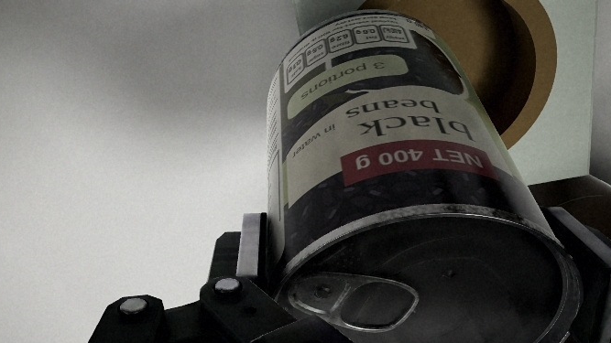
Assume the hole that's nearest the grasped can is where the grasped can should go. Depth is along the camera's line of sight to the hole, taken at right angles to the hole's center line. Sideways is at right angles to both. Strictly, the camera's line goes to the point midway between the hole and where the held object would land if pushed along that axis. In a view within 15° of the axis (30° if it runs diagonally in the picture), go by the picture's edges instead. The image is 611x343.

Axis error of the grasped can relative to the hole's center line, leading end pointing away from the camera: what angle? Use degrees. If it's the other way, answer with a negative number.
-9
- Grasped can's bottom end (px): (362, 99)
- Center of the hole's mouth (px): (438, 82)
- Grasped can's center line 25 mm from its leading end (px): (371, 136)
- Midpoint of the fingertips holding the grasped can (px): (390, 232)
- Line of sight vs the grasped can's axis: 32 degrees
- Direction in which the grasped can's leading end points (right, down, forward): [0.00, -0.65, 0.76]
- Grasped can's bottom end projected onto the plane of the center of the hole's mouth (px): (358, 85)
